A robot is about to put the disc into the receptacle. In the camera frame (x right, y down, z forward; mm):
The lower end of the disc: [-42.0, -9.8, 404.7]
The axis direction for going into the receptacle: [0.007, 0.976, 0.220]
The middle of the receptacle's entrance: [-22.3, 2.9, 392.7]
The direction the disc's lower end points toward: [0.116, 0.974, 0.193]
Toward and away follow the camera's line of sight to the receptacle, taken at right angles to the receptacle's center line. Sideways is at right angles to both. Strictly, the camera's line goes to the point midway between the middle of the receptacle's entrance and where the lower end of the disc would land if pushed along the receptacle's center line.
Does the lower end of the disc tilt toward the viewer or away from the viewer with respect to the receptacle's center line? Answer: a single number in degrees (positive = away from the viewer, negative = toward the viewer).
-2

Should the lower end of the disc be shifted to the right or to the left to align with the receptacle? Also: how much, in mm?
right, 18.3 mm

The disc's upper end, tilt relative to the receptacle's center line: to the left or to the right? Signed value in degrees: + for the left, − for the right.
6

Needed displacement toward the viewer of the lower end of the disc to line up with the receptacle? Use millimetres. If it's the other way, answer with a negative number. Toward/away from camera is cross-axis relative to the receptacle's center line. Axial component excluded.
16.1
